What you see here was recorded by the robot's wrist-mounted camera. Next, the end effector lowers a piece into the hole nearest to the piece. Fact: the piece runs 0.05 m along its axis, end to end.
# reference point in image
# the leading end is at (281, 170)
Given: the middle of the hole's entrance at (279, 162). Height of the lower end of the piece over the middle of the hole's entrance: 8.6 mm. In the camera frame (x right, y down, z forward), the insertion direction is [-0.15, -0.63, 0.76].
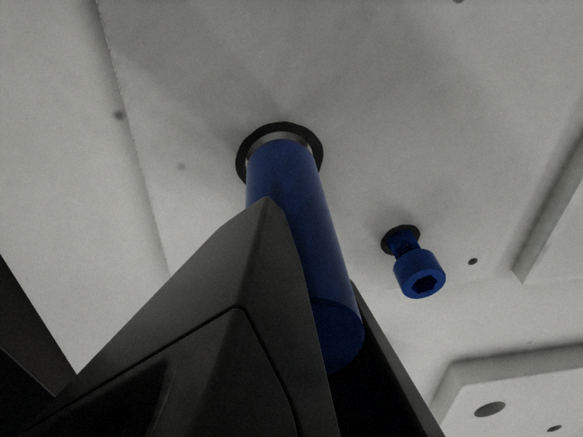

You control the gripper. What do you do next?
Swing the piece's tail end 3 deg right and 7 deg farther from the camera, pivoting on its leading end. Shift the piece 3.2 mm farther from the camera. Then slide it straight in.
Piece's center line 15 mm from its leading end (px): (285, 204)
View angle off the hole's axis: 33 deg
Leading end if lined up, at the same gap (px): (284, 181)
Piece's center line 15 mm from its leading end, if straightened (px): (291, 211)
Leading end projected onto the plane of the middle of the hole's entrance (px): (276, 151)
